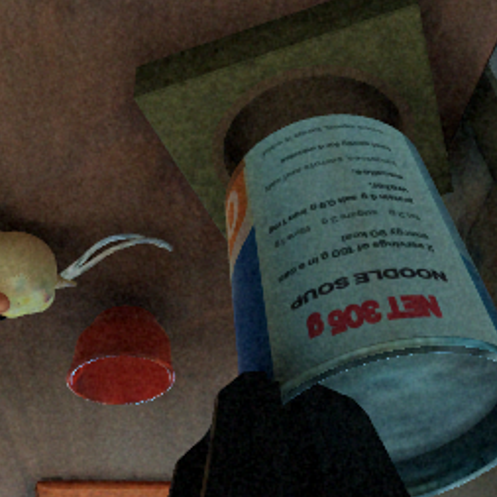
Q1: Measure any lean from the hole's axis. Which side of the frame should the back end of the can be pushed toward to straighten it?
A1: Left
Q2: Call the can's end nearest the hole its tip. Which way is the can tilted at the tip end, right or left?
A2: Left
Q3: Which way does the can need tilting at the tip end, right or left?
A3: Right
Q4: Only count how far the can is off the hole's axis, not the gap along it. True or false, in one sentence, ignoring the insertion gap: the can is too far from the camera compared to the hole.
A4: False, it is not too far from the camera.
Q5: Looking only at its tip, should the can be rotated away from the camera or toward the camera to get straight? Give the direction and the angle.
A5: Toward the camera, 6°
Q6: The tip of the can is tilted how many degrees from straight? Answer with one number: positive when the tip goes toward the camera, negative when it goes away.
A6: -6°
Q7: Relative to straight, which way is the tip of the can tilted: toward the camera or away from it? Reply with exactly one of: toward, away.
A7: away
